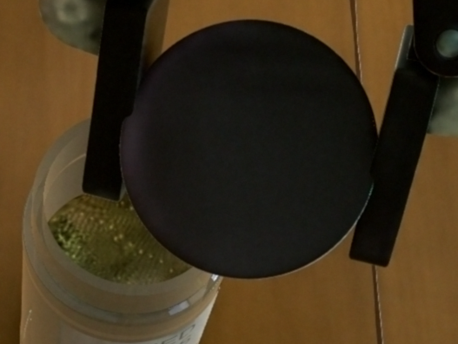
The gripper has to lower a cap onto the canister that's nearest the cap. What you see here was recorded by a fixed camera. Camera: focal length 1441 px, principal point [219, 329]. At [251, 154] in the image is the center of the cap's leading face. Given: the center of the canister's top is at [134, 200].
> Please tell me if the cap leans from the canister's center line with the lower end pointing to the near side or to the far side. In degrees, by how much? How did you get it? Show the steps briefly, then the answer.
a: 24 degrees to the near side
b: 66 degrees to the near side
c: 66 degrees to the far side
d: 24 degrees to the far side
Lower end at [251, 154]
10 mm back along its center line: [248, 150]
If it were straight, that would be at [260, 128]
The difference has a component of 21.3 px to the near side
At about 5.21 px/mm, that's 21.3 / 5.21 = 4.1 mm
Its top leans asin(4.1 / 10) = 24° that way, so its lower end points to the far side
=> d
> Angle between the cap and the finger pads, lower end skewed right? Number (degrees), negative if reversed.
0
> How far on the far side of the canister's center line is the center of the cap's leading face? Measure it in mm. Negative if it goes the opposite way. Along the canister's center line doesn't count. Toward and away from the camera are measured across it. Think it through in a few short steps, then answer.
Lower end at [251, 154], canister at [134, 200]
Gap along the axis ≈ 22.0 mm
Pushed straight on, it lands at [233, 205]
Its miss has a component of 22.0 px to the far side
Scale that way ≈ 4.76 px/mm
Offset = 22.0 / 4.76 = 4.6 mm
=> +4.6
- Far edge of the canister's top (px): [159, 113]
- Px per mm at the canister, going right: 5.3
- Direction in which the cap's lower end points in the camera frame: [0.07, -0.04, 1.00]
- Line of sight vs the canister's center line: 25 degrees
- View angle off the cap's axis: 5 degrees
